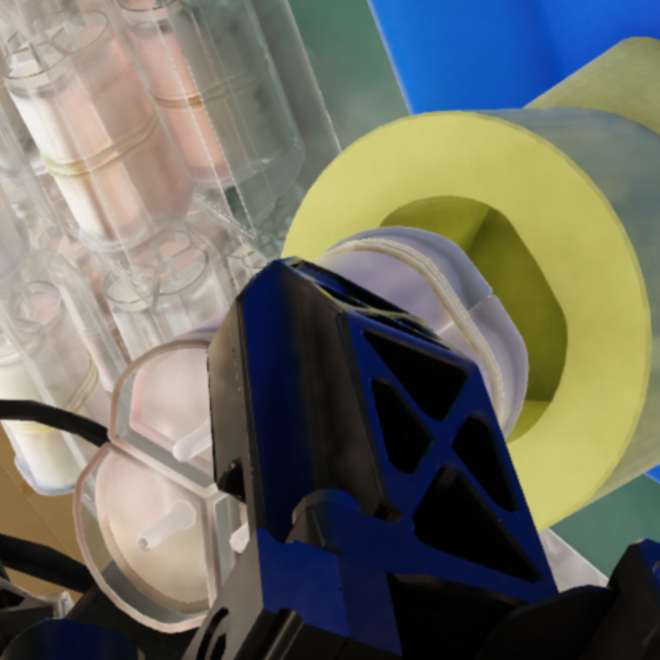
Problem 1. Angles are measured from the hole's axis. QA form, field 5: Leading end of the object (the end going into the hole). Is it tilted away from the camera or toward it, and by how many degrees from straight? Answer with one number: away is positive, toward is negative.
8.0°

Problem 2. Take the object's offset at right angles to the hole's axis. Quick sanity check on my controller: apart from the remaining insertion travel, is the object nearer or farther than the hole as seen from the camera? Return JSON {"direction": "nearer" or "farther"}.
{"direction": "farther"}

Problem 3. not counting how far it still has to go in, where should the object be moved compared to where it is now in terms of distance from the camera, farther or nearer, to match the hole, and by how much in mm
nearer, 3.3 mm

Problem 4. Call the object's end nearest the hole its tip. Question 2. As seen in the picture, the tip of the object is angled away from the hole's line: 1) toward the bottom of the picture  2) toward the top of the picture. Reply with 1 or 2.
2

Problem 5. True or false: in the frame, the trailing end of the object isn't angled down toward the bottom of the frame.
False

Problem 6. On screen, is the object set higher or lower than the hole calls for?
lower

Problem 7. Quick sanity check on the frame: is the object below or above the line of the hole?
Below

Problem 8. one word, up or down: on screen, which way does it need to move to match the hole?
up
